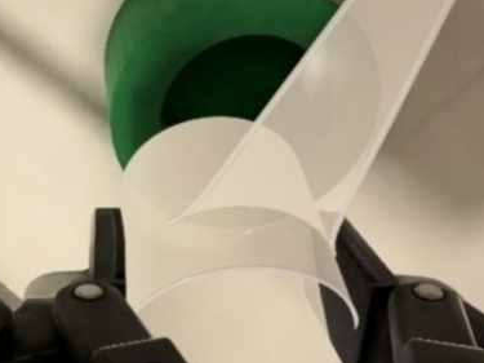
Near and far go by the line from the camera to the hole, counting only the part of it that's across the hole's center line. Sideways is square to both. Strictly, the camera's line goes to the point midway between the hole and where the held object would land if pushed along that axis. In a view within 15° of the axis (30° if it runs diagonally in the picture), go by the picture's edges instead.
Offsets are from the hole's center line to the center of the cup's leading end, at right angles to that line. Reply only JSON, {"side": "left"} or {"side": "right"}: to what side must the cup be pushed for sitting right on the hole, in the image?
{"side": "right"}
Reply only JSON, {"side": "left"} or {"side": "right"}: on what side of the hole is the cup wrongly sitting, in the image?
{"side": "left"}
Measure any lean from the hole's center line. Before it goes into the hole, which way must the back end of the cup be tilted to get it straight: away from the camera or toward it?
The back end must be tilted 9° toward the camera.
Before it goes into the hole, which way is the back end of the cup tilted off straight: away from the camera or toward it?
The back end is tilted 9° away from the camera.
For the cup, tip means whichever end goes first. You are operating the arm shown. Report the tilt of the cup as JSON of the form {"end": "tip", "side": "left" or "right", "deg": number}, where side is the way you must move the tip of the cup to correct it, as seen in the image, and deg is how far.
{"end": "tip", "side": "left", "deg": 6}
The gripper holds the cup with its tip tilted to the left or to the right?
The tip is tilted to the right.
